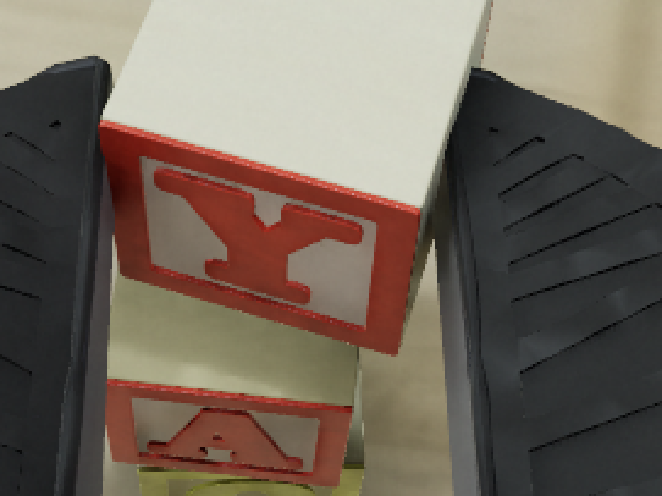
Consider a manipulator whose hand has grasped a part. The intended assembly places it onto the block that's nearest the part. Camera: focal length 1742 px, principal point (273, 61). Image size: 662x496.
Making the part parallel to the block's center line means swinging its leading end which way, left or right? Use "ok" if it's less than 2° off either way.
ok
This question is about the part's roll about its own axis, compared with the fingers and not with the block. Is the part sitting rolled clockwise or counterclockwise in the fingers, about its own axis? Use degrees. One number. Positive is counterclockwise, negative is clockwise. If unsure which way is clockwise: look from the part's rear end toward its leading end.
-18
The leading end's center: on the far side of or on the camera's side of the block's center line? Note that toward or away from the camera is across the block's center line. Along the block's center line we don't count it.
camera's side
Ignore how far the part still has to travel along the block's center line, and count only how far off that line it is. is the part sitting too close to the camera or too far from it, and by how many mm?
too close to the camera, 1 mm
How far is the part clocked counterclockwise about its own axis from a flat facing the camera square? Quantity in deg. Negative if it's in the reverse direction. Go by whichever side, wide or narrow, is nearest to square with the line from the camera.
-15
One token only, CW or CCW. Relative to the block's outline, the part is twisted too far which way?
CW
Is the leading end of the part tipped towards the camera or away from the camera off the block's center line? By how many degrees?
4° towards
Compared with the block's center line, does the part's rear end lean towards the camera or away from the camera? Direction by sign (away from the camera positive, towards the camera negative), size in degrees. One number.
4
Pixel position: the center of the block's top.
(241, 275)
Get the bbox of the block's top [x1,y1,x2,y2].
[95, 148, 376, 414]
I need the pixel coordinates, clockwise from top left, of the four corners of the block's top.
(136, 148), (376, 174), (354, 414), (95, 384)
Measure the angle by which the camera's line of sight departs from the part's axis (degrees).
30
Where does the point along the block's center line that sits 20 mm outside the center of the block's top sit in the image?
(242, 201)
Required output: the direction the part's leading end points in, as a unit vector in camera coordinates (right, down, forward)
[-0.01, 0.56, 0.83]
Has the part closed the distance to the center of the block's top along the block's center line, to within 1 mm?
no
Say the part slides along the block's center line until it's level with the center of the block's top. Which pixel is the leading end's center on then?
(292, 289)
